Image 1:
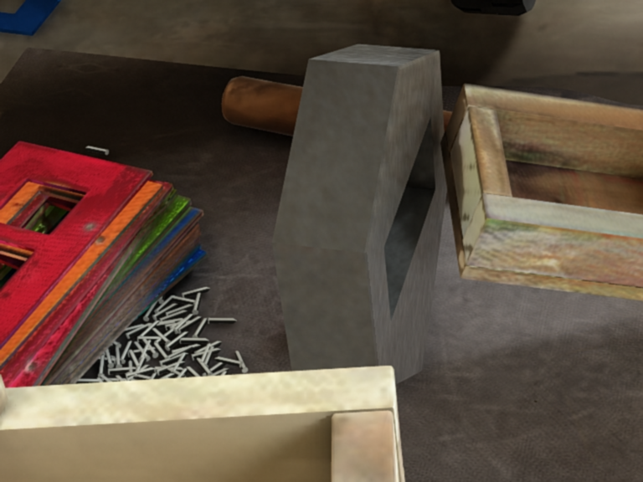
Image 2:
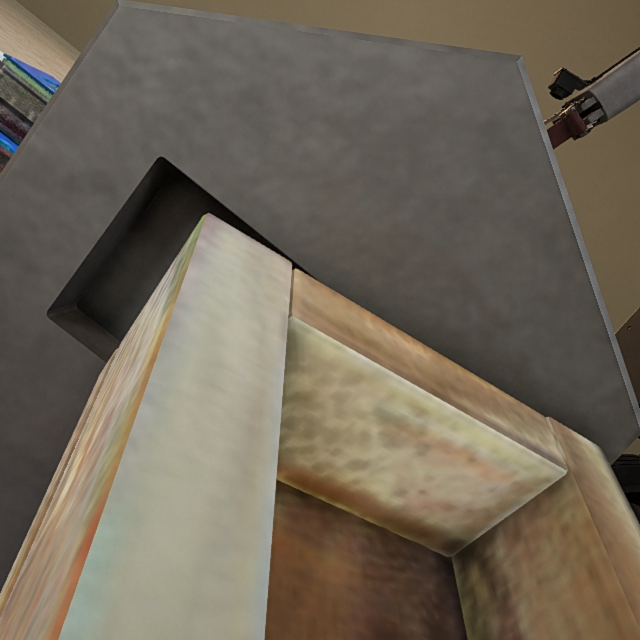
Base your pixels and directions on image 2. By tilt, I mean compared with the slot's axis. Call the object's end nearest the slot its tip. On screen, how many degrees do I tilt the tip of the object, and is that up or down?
26°, down
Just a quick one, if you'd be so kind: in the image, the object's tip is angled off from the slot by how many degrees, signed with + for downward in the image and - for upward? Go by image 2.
-26°
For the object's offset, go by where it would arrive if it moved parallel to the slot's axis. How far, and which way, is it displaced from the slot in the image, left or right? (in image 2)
19.1 mm right
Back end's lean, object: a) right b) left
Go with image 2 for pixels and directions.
a
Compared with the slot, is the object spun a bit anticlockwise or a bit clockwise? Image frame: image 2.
anticlockwise
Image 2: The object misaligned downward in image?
Yes
